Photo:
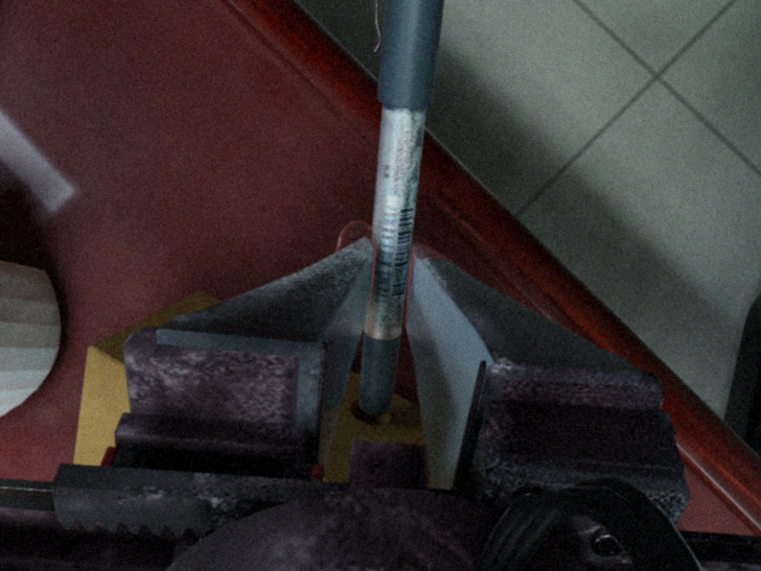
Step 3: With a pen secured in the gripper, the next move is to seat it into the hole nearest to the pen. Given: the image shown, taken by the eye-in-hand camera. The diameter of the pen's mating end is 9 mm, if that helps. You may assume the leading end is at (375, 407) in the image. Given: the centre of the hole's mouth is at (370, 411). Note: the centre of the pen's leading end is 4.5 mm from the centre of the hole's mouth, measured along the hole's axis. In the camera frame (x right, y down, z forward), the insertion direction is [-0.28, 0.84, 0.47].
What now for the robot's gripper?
Swing the pen's tail end 10.7° to the right, pivoting on its leading end. Move the pen 0.8 mm to the left and 3.9 mm away from the viewer. Then guide it straight in.

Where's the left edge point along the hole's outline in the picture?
(350, 405)

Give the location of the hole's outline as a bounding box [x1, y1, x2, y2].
[349, 398, 390, 425]

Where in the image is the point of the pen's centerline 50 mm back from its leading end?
(393, 224)

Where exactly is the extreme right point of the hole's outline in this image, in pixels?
(390, 418)

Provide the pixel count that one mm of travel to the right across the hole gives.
3.8

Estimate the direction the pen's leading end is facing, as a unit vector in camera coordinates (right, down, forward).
[-0.10, 0.89, 0.45]

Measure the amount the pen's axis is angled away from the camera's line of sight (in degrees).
56.3°

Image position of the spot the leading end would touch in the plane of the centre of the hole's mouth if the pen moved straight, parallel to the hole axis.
(370, 421)
